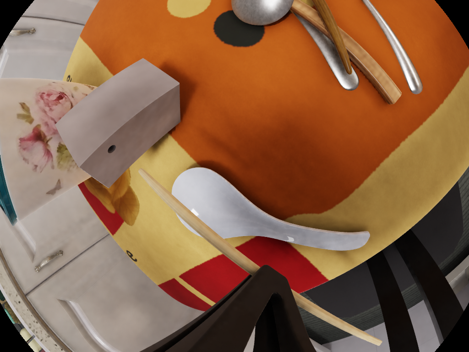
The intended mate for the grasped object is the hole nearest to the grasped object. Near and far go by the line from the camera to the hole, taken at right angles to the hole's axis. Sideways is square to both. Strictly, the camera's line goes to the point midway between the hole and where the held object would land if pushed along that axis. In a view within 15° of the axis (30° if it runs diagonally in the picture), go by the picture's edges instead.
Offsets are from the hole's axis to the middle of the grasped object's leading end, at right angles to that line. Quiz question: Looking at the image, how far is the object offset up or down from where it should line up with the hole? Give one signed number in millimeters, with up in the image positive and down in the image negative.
+3.6 mm

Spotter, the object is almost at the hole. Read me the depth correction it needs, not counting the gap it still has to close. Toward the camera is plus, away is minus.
-2.6 mm

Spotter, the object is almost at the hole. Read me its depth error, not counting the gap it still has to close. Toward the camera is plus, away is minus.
+2.6 mm
